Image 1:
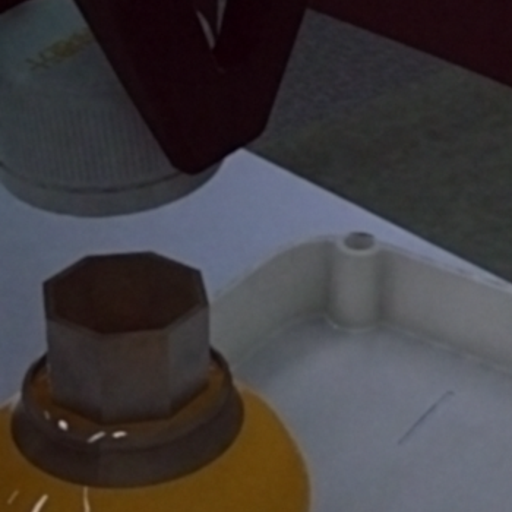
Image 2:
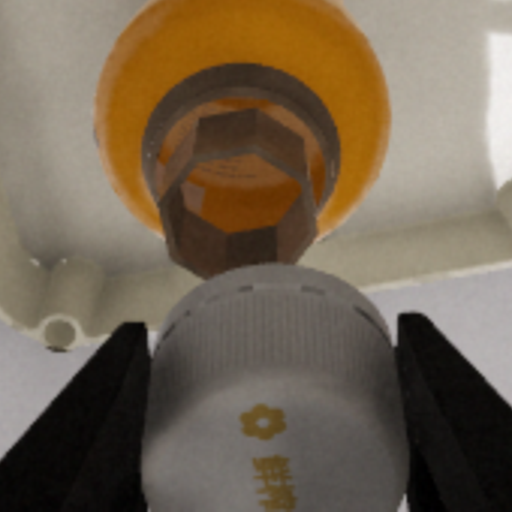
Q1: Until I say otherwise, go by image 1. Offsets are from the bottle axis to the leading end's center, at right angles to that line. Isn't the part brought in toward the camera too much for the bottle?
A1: Yes

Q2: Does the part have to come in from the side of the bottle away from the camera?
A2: No

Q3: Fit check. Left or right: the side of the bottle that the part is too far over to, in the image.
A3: Left

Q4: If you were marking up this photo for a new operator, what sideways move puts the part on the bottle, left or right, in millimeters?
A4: Right, 0.9 mm

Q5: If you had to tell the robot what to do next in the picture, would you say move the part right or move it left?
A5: I'd say move it right.

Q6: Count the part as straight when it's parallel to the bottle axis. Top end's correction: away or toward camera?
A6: away

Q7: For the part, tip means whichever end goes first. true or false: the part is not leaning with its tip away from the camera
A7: false

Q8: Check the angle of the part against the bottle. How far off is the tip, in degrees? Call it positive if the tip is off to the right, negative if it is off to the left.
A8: +5°

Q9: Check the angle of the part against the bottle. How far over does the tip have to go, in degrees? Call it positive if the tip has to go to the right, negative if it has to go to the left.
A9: -5°
